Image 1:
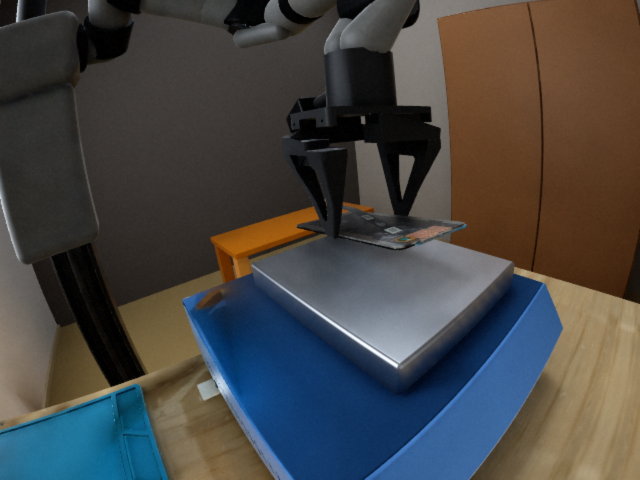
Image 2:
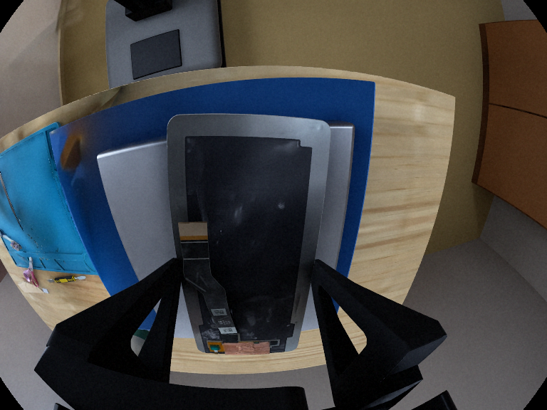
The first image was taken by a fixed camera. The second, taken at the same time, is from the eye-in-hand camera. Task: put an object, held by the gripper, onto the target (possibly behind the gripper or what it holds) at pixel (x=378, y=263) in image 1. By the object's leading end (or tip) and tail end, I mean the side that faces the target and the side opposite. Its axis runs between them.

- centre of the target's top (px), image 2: [230, 271]
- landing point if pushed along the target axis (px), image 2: [246, 244]
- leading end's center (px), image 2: [246, 271]
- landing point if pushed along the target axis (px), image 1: [371, 252]
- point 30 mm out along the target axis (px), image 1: [376, 229]
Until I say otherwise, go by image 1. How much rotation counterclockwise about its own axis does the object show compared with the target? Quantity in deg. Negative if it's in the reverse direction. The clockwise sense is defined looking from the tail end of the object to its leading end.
-5
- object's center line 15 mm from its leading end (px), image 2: [247, 288]
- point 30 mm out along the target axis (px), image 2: [227, 305]
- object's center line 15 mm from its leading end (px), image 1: [367, 209]
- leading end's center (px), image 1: [369, 226]
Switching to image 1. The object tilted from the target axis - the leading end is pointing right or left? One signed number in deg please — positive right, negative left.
4
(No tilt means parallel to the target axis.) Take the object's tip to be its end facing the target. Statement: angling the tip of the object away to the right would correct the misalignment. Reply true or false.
false
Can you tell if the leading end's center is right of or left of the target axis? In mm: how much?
5.3 mm left
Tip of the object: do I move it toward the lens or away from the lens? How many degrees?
Away from the lens, 6°
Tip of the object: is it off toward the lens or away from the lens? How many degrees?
Toward the lens, 6°
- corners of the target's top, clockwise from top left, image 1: [247, 261], [368, 220], [521, 263], [399, 366]
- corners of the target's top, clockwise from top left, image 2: [92, 146], [355, 125], [321, 331], [170, 337]
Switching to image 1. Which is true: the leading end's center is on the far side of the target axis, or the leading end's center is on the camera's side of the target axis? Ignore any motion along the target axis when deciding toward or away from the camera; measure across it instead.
far side
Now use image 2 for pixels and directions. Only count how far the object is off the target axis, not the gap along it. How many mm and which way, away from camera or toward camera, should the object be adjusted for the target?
24.0 mm away from the camera.
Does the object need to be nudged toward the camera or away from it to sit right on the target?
Away from it
